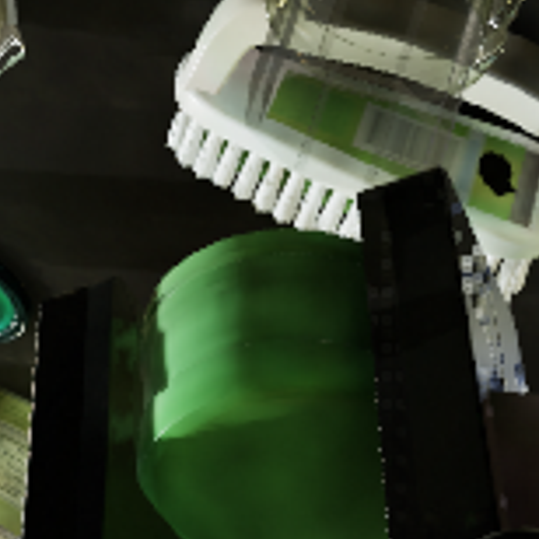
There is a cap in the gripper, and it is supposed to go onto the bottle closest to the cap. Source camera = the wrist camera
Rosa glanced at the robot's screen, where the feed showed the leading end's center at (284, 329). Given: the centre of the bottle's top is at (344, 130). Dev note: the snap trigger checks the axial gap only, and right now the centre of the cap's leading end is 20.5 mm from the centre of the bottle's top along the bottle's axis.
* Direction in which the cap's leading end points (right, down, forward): [0.01, -0.75, 0.67]
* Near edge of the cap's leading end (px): (305, 226)
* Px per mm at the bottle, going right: 10.8
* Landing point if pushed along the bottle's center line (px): (344, 145)
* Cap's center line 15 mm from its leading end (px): (291, 463)
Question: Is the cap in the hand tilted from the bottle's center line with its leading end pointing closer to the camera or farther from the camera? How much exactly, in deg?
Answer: Farther, 18°
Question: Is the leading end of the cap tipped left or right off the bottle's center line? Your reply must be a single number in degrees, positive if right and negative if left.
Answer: -15
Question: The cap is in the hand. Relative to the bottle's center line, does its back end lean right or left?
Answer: Right
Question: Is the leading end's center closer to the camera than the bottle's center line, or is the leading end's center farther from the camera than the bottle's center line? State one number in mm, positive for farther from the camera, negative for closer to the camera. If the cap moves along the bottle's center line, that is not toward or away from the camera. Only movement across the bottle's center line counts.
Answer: 2.3
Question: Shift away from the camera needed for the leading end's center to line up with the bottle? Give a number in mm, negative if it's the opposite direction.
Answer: -2.3
